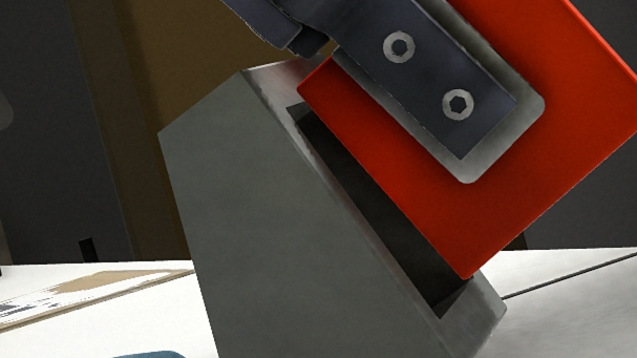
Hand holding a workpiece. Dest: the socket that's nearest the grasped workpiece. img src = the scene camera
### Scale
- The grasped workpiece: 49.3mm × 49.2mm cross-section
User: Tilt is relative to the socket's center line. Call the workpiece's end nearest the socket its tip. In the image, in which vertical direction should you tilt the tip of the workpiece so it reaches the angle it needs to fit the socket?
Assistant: Up
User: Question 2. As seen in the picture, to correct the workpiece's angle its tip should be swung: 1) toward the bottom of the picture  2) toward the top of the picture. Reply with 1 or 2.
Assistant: 2
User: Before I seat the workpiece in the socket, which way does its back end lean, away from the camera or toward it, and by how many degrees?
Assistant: Away from the camera, by 4 degrees.
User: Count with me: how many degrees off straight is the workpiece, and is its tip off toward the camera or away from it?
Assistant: 4 degrees, toward the camera.
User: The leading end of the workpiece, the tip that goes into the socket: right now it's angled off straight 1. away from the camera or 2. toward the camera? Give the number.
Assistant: 2
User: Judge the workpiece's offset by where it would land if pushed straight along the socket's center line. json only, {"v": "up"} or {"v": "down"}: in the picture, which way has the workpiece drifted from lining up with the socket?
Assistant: {"v": "up"}
